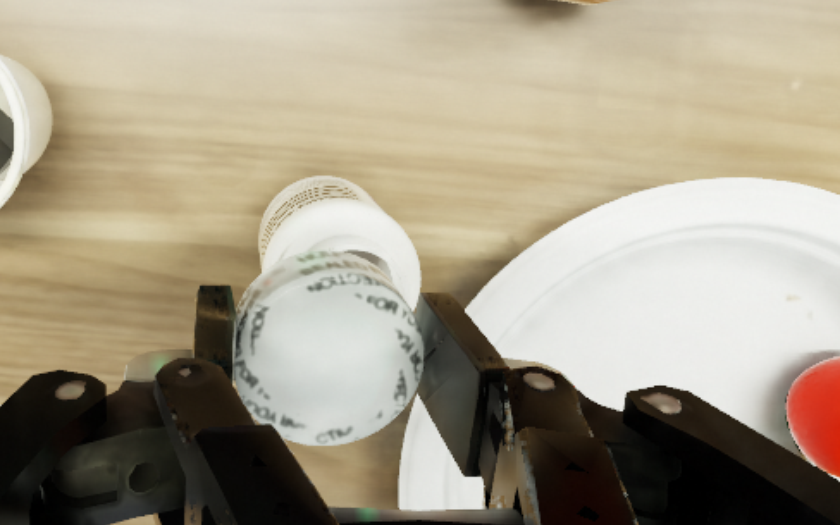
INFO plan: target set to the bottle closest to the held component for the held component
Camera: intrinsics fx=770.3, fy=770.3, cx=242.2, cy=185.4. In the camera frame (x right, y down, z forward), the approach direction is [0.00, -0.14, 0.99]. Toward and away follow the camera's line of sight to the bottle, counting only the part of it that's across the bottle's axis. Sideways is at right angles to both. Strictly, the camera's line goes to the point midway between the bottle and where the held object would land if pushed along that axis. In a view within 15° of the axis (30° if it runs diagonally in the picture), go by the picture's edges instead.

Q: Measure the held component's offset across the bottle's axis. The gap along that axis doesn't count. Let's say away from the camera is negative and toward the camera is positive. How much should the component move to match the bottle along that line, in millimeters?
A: -7 mm
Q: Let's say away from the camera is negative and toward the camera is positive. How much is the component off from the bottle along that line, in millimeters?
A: +7 mm
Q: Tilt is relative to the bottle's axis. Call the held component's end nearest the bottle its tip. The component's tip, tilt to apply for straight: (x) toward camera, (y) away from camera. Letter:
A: y
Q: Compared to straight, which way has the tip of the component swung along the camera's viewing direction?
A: Toward the camera
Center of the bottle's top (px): [351, 302]
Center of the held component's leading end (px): [318, 328]
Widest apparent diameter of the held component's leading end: 174 px
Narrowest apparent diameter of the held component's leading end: 155 px
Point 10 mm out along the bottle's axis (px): [356, 314]
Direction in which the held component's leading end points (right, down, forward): [-0.07, -0.27, 0.96]
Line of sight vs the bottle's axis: 19°
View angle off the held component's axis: 28°
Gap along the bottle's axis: 31 mm
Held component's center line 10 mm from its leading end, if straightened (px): [323, 344]
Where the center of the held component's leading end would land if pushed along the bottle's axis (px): [307, 290]
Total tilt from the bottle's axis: 8°
